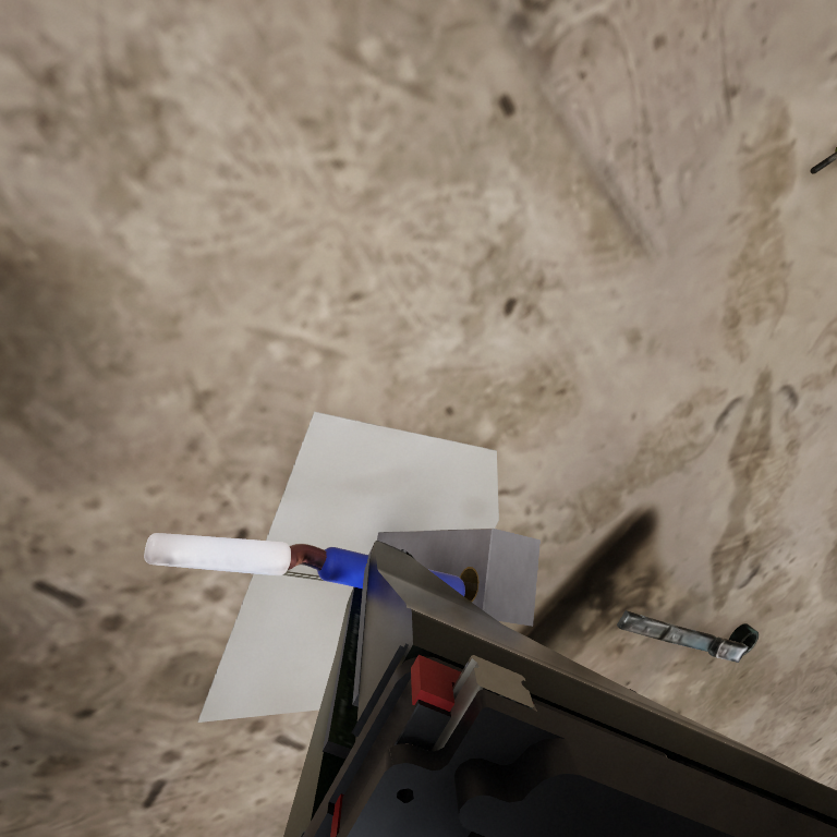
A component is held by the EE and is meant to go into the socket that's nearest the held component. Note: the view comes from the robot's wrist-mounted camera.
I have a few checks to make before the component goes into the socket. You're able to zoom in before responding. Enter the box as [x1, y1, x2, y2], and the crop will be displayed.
[420, 550, 530, 660]
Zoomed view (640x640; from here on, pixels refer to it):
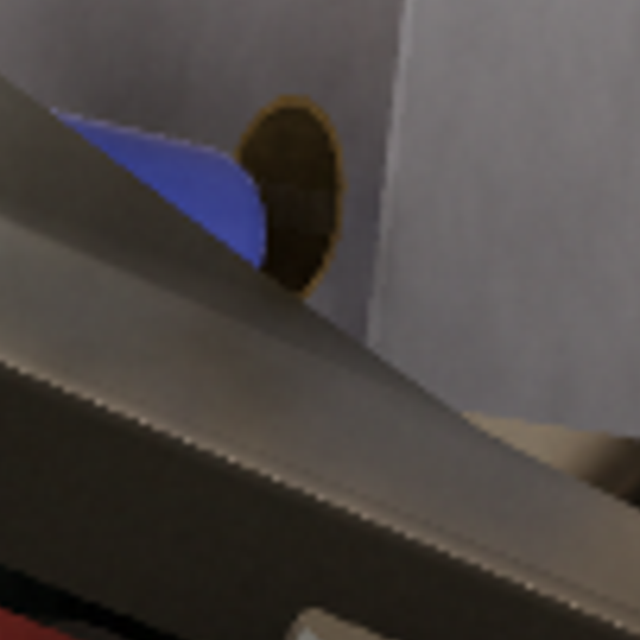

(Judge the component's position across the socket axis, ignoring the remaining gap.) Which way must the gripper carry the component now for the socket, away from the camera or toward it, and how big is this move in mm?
Away from the camera, 4 mm.

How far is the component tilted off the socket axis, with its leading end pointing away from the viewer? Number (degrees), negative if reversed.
2
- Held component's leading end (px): (233, 242)
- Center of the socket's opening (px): (282, 202)
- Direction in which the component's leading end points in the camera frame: [0.83, 0.28, 0.48]
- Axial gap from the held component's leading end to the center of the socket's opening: 6 mm
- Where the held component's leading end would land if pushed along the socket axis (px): (313, 255)
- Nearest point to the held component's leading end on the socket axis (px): (204, 188)
